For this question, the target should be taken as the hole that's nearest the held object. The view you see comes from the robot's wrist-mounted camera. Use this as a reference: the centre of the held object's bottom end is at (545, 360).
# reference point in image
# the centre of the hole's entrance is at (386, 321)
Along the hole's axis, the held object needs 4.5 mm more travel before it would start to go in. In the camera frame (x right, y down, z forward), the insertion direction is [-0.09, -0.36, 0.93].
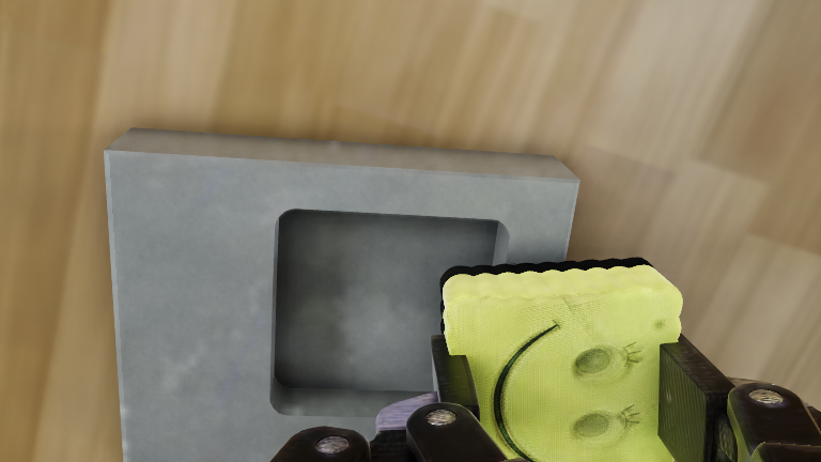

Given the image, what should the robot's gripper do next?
Swing the held object's tail end 7° to the far side, pivoting on its leading end. Twist it 7° clockwise, as seen from its tail end. Shift the held object 33.7 mm left and 21.2 mm to the near side. Then push it straight in.
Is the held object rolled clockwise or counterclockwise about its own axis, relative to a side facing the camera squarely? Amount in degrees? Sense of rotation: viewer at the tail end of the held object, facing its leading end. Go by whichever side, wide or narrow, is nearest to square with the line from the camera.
24° clockwise
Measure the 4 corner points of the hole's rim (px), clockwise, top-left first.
(274, 207), (512, 220), (482, 419), (269, 415)
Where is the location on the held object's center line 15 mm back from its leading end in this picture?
(559, 389)
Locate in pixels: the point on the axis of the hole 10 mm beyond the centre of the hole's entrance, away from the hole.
(388, 342)
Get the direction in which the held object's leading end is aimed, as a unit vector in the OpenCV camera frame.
[-0.02, -0.25, 0.97]
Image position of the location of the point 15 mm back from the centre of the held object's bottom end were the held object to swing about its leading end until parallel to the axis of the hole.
(562, 396)
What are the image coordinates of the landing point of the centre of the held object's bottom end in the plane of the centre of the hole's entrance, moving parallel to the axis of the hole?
(540, 351)
